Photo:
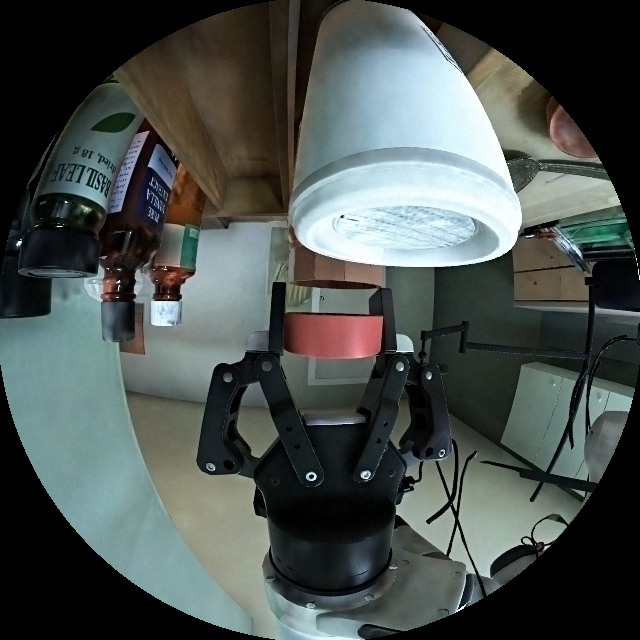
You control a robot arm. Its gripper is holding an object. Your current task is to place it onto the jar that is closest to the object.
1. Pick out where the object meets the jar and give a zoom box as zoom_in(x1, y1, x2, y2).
zoom_in(280, 230, 460, 410)
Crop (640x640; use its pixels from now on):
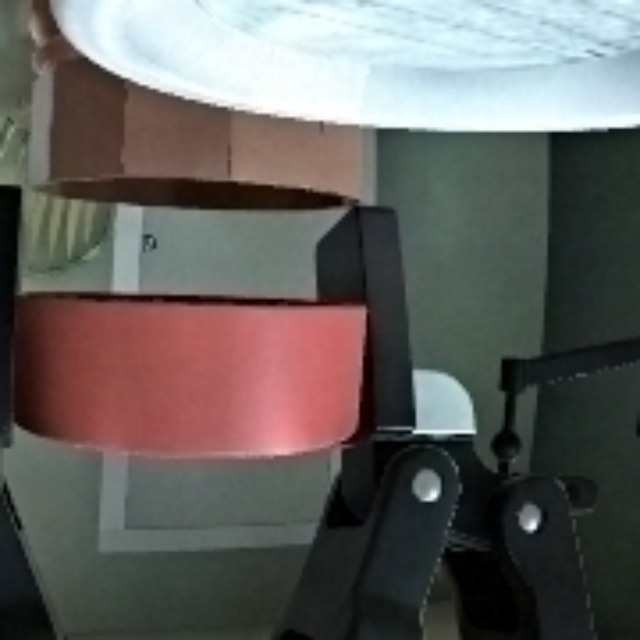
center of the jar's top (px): [194, 196]
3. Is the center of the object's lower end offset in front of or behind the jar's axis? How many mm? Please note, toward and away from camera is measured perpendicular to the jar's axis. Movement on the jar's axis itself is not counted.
Hard to tell from this view: probably between 6.0 mm in front and 18.0 mm behind. A closer look or another angle would help.
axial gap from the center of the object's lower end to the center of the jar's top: 15.5 mm
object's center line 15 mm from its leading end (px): [182, 393]
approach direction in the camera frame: [0.04, -1.00, -0.07]
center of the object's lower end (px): [186, 297]
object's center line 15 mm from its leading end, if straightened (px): [181, 392]
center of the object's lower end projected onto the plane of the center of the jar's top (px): [190, 199]
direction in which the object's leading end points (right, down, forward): [0.03, -1.00, -0.05]
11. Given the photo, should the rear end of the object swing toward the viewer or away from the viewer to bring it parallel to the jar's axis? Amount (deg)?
1° away
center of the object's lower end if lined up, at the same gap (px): [190, 299]
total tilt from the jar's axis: 1°
